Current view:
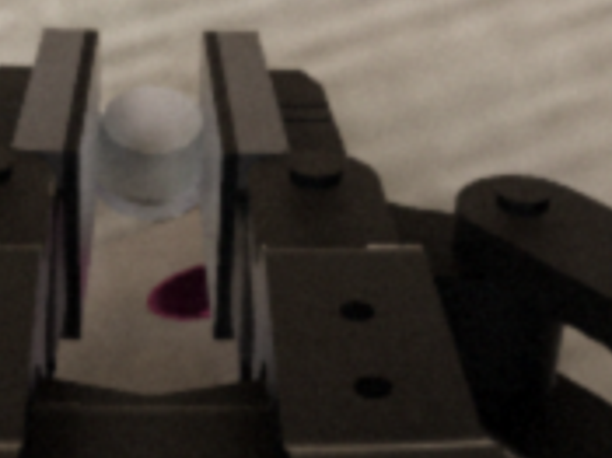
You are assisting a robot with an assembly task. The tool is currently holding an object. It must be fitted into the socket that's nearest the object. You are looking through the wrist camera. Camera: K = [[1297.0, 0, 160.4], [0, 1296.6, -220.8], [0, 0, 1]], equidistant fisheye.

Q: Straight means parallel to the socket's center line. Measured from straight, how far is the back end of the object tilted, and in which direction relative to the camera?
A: 27°, toward the camera

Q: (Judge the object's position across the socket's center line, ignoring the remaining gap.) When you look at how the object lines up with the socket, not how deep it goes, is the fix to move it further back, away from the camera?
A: Yes

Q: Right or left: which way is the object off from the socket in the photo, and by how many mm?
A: Left, 4 mm

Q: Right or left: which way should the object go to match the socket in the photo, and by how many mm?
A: Right, 4 mm

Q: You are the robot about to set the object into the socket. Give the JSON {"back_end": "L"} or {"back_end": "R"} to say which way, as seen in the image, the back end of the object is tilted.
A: {"back_end": "R"}

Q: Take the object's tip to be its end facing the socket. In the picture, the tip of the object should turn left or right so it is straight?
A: right

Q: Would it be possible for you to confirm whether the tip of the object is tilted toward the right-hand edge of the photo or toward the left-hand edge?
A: It is tilted toward the left-hand edge.
